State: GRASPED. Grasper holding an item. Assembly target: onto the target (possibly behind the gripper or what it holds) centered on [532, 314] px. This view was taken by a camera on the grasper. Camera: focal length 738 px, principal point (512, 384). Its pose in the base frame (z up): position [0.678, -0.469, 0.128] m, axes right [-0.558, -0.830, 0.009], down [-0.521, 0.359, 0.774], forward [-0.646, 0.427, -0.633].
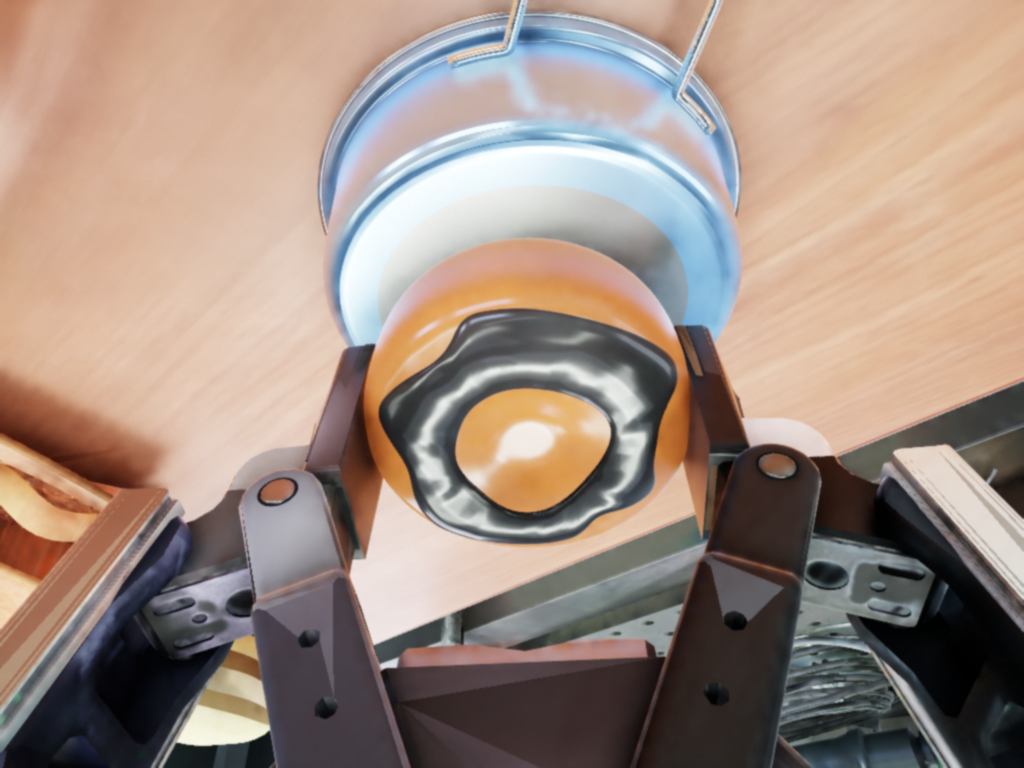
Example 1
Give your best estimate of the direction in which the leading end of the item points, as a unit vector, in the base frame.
[-0.22, 0.12, -0.97]
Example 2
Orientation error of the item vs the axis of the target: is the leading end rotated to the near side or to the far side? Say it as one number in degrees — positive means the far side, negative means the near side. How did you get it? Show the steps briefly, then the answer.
If it were straight, the item would be seen about 50° from end-on
It's seen about 35° from end-on
Its tail end leans 50 - 35 = 15° to the near side, so its leading end points to the far side
Final answer: 15
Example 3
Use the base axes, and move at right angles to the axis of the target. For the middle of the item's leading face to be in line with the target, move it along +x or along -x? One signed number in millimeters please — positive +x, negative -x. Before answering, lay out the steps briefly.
Move right ≈ 1.5 mm, along [-0.52, -0.85, 0.00]
Move to the far side ≈ -0.2 mm, along [-0.85, 0.52, 0.00]
x: 1.5 × -0.52 + -0.2 × -0.85 = -0.6 mm
Final answer: -0.6
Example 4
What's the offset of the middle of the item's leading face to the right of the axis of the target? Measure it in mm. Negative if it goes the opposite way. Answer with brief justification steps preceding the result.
Leading end at (527, 367), target at (532, 314)
Gap along the axis ≈ 14.8 mm
Pushed straight on, it lands at (525, 315)
Its miss has a component of 6.8 px left
Scale that way ≈ 4.67 px/mm
Offset = 6.8 / 4.67 = 1.5 mm
Final answer: -1.5
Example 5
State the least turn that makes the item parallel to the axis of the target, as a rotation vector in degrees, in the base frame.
[-7, -13, 0]
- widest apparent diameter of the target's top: 408 px
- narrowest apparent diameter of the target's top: 294 px
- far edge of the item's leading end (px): (530, 473)
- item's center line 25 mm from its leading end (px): (528, 449)
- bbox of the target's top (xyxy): [329, 134, 738, 430]
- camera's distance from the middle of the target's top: 15.9 cm
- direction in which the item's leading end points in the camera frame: [0.01, -0.59, 0.81]
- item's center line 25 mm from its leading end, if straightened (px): (530, 473)
